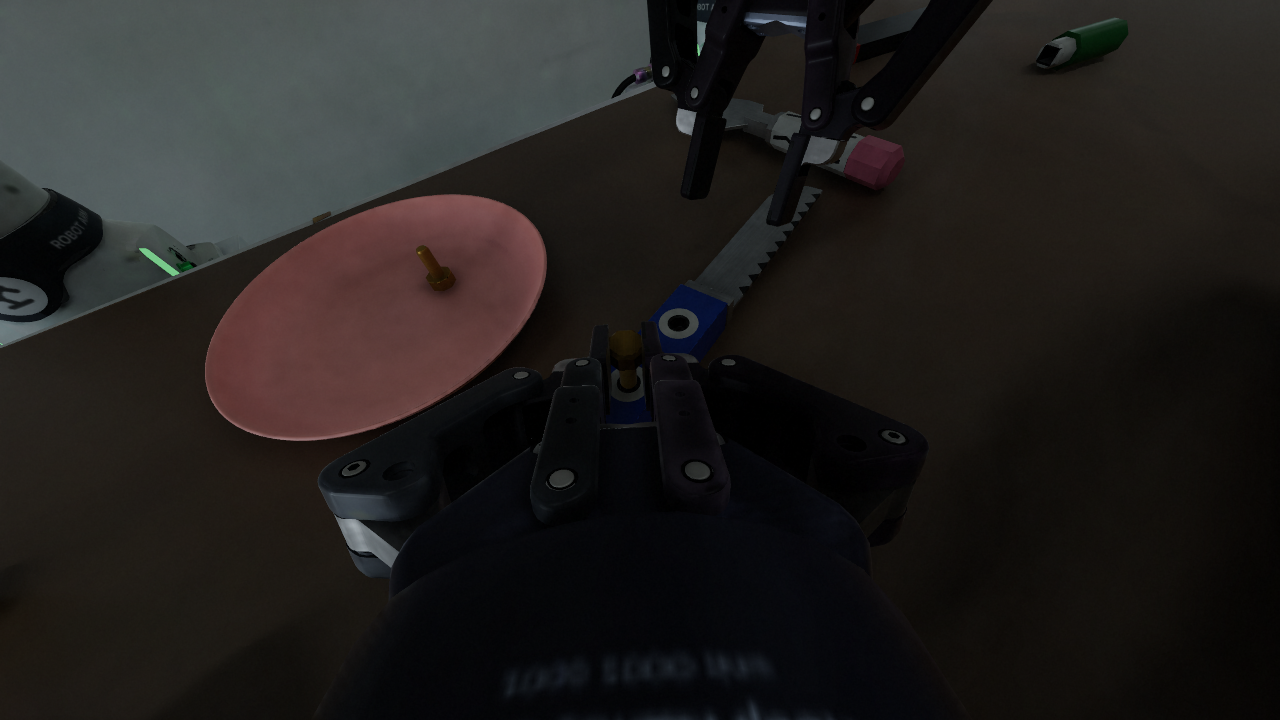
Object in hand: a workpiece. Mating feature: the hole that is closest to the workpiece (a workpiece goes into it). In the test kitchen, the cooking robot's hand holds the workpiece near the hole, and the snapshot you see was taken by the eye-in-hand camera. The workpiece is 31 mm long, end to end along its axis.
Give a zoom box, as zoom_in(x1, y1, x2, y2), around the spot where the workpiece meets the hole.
zoom_in(590, 310, 690, 410)
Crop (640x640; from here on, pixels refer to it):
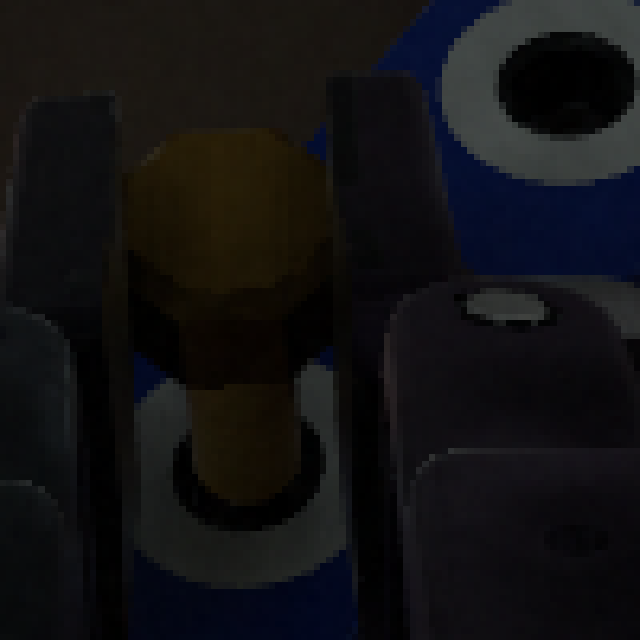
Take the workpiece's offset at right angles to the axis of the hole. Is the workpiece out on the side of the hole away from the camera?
No
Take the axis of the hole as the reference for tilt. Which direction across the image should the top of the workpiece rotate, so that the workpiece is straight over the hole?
Left
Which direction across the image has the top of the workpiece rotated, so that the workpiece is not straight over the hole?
Right
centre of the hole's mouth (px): (247, 465)
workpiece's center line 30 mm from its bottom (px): (227, 215)
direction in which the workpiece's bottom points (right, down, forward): [0.02, 0.60, 0.80]
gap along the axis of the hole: 2 mm
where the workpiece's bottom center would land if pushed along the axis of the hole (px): (251, 485)
